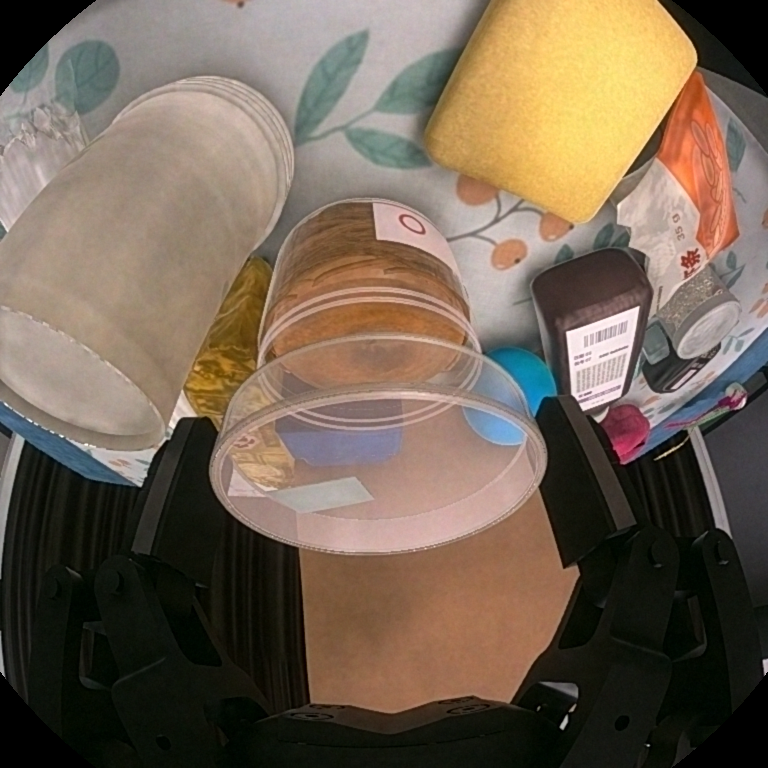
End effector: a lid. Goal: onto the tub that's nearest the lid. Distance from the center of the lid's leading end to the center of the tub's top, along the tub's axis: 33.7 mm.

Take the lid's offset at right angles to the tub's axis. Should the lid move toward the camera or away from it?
away
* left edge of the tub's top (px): (261, 390)
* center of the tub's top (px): (370, 383)

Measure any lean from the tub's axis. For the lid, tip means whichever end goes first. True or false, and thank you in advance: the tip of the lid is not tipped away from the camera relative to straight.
False
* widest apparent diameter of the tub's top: 226 px
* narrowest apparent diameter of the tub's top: 131 px
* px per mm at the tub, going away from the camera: 1.5
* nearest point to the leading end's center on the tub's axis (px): (376, 474)
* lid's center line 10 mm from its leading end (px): (379, 492)
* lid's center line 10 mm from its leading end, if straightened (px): (380, 495)
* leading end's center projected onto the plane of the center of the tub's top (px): (371, 359)

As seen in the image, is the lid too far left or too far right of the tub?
Too far right

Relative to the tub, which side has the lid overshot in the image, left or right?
Right
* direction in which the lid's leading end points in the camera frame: [-0.06, -0.69, 0.72]

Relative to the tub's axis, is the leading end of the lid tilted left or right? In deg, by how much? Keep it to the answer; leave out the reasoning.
right, 1°
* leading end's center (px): (378, 460)
